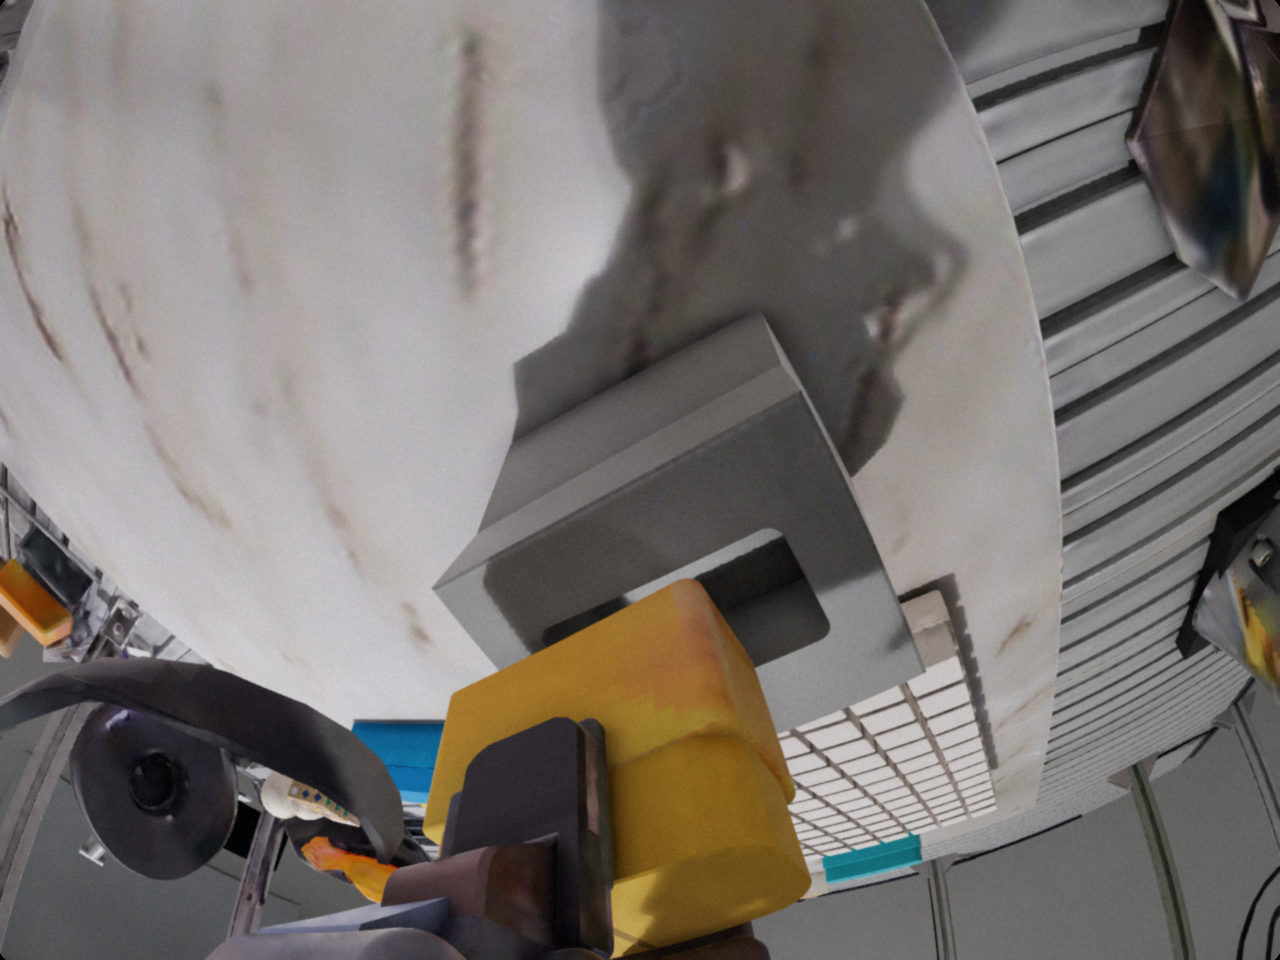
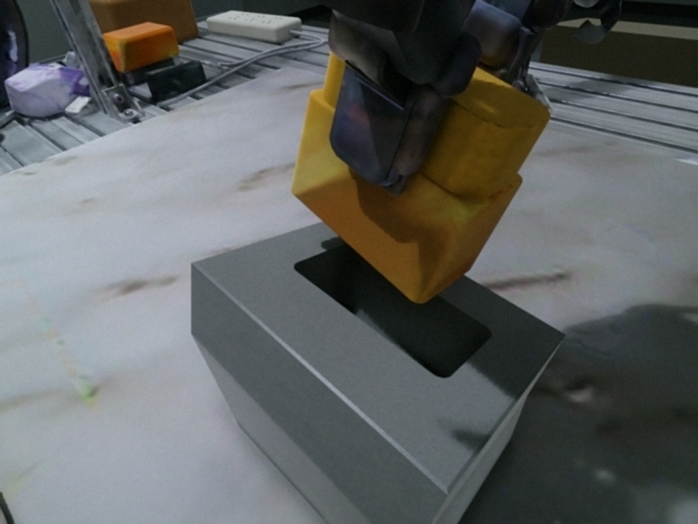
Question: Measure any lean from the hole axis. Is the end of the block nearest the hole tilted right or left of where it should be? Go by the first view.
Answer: left

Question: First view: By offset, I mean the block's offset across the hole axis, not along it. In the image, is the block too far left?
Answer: Yes

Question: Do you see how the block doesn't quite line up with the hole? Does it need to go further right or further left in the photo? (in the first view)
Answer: It needs to go further right.

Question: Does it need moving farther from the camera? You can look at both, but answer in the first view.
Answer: No.

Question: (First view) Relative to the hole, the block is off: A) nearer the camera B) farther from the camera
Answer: B

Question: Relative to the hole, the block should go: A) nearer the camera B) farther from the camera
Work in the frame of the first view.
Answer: A
